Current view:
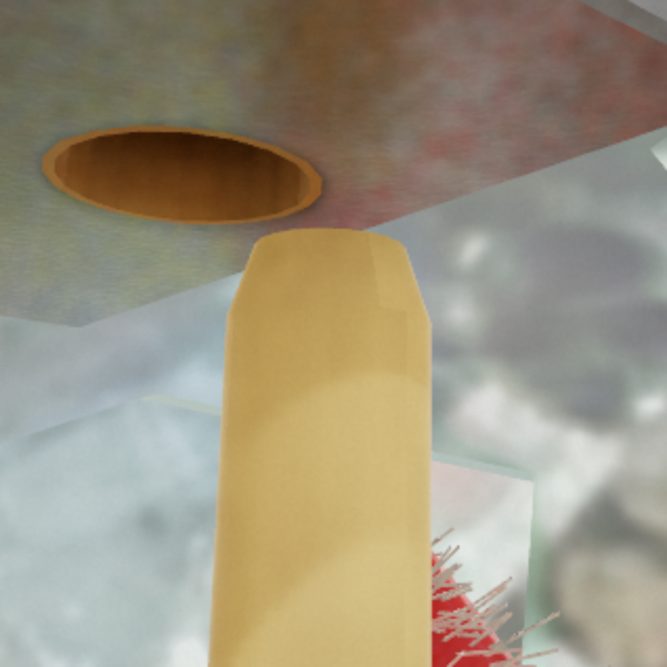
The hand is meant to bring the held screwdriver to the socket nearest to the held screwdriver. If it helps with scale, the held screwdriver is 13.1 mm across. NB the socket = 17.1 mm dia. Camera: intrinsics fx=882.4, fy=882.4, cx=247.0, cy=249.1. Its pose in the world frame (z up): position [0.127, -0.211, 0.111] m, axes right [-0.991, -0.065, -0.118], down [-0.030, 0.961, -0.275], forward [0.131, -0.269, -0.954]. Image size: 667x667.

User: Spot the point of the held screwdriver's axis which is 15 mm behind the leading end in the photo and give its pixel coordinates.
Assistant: (323, 482)

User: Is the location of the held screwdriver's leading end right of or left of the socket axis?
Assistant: Right

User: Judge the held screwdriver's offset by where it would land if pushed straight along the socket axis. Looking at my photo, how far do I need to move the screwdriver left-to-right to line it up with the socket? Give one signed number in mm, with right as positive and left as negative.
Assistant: -10 mm

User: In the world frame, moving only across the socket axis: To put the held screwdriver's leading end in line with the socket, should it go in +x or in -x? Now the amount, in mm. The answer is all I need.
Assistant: 10 mm +x

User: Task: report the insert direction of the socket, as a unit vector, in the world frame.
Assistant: [0.01, -1.00, 0.00]

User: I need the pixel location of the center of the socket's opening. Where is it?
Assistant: (183, 182)

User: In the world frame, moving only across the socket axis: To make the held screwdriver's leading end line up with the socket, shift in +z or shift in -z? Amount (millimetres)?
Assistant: 2 mm +z

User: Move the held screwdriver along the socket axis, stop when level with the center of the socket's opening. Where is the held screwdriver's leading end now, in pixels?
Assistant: (331, 191)

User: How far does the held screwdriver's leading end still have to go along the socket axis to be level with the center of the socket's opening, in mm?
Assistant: 4 mm

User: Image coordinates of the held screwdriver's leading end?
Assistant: (329, 249)

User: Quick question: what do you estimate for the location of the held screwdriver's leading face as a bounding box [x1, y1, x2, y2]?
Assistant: [247, 225, 413, 269]

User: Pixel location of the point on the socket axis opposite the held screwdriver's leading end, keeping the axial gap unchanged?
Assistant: (179, 240)
